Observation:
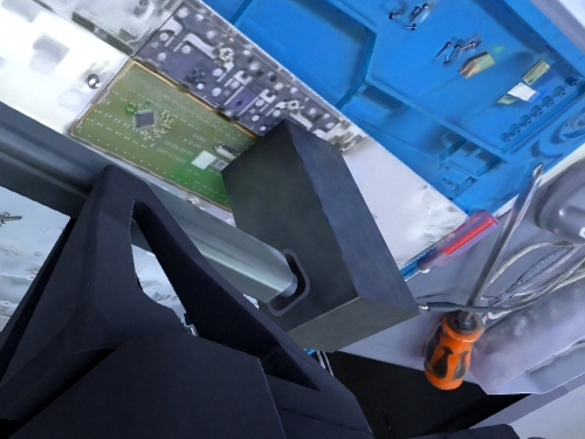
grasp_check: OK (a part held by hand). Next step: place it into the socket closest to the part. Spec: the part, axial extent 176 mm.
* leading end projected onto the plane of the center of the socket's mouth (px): [292, 285]
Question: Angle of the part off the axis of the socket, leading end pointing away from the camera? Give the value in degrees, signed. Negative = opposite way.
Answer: 0
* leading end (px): [287, 284]
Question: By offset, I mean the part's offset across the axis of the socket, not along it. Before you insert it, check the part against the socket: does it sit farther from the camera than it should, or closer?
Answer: Closer
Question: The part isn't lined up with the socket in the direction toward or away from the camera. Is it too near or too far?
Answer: Too near
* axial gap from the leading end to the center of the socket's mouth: 3 mm
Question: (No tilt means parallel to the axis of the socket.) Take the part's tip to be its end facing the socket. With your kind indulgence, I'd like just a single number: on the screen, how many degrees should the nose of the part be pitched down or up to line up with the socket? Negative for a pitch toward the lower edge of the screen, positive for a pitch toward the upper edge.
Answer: +8°
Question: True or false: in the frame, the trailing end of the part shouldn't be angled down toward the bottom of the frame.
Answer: False
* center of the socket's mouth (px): [282, 281]
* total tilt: 8°
